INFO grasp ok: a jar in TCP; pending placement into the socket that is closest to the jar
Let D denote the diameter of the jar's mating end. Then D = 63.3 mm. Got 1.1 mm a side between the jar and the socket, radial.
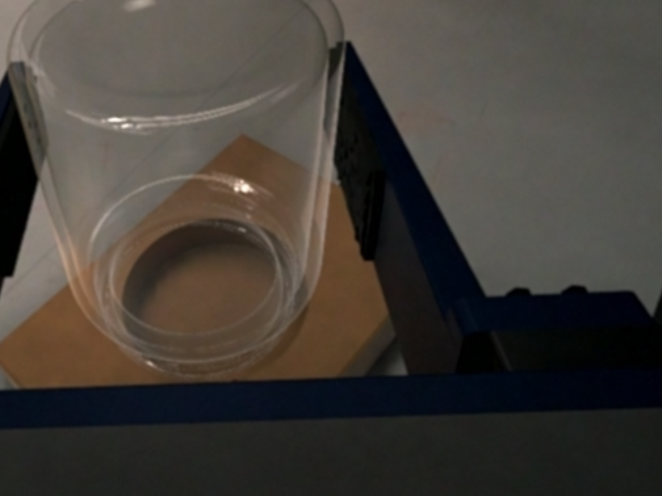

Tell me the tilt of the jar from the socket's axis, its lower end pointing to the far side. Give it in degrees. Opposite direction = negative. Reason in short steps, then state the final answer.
If it were straight, the jar would be seen about 34° from end-on
It's seen about 35° from end-on
Its rear end leans 35 - 34 = 1° to the far side, so its lower end points to the near side
Final answer: -1
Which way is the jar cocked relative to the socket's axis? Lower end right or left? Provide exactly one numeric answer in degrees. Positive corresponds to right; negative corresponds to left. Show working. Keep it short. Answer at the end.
Lower end at (196, 292)
50 mm back along its center line: (187, 182)
If it were straight, that would be at (171, 188)
The difference has a component of 17.4 px right
At about 3.69 px/mm, that's 17.4 / 3.69 = 4.7 mm
Its rear end leans asin(4.7 / 50) = 5° that way, so its lower end points left
Final answer: -5
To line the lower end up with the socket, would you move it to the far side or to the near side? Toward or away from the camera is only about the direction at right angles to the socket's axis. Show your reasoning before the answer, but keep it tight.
Lower end at (196, 292), socket at (213, 292)
Gap along the axis ≈ 19.7 mm
Pushed straight in, it lands at (205, 324)
Its miss has a component of 29.5 px to the near side
Scale that way ≈ 2.54 px/mm
Offset = 29.5 / 2.54 = 11.6 mm
Final answer: far side
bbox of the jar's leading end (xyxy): [102, 219, 293, 381]
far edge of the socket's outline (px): (195, 221)
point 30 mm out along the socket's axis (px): (201, 240)
